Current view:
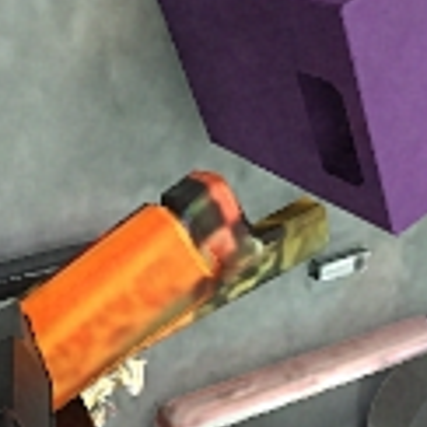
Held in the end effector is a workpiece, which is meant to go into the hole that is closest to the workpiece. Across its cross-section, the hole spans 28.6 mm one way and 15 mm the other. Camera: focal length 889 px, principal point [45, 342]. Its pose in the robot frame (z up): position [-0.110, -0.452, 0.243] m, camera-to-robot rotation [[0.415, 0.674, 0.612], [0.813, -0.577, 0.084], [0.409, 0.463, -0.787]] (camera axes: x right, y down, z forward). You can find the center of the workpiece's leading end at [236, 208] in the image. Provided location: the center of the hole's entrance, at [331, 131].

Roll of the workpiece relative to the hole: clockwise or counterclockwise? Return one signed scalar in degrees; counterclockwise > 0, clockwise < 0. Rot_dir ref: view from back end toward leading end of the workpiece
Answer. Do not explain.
17.7

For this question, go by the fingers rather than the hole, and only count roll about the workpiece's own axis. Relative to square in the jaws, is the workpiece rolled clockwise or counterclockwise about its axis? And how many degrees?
counterclockwise, 8.9 deg

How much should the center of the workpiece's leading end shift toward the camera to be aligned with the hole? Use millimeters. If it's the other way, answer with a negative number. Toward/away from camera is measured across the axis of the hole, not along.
-1

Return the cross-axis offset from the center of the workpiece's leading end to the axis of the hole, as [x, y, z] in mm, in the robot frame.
[-1.0, 0.0, -1.7]

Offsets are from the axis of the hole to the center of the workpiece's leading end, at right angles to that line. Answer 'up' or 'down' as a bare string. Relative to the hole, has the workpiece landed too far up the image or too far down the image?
down

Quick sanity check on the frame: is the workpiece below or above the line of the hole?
Below

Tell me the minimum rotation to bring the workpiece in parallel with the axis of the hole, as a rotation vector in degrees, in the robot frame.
[-1, 0, -3]

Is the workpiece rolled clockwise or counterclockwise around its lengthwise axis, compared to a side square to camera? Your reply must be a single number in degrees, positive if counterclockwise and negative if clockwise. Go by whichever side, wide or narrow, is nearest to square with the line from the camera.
-20.4

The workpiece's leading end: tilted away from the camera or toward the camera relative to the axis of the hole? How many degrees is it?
toward, 2.4 deg
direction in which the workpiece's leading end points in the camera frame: [0.80, -0.60, 0.04]

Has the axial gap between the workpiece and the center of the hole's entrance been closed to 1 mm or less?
no
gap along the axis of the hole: 29 mm
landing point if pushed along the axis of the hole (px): [337, 137]
